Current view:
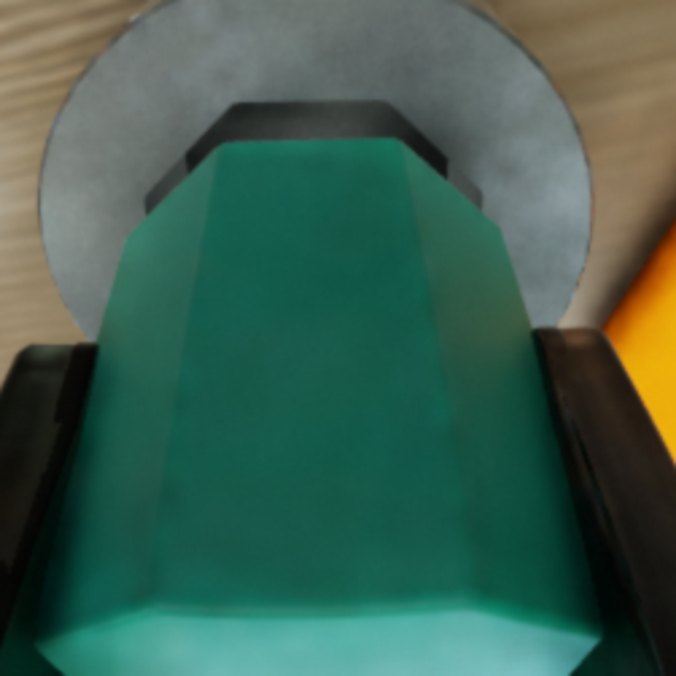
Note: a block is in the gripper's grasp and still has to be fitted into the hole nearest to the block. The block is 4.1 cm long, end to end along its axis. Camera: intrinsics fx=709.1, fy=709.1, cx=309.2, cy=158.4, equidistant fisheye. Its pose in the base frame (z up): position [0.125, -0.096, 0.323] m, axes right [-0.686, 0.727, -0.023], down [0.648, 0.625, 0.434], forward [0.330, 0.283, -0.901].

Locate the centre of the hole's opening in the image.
[314, 256]

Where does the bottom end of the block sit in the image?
[314, 288]

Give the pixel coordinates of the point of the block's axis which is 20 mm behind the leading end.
[316, 454]

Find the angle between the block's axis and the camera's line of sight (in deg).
44

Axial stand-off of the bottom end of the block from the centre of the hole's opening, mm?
8.4 mm

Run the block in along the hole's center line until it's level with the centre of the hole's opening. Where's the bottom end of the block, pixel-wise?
[315, 244]

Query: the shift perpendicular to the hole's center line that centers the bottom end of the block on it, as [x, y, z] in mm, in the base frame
[1.3, 1.0, 0.0]

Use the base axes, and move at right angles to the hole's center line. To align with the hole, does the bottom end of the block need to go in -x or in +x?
+x

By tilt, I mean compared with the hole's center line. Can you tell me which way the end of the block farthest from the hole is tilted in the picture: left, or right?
Right

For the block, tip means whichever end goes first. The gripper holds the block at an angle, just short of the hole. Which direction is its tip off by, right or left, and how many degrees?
Left, 2 degrees

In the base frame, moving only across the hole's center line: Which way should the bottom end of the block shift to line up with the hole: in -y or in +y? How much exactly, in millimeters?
1.0 mm +y

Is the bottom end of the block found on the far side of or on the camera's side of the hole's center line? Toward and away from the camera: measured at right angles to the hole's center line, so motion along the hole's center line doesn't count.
camera's side

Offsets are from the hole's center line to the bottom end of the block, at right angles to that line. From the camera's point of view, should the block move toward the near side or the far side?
Toward the far side.

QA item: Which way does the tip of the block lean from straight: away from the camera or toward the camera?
The tip leans 8° toward the camera.

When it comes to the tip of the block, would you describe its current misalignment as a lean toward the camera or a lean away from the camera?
Toward
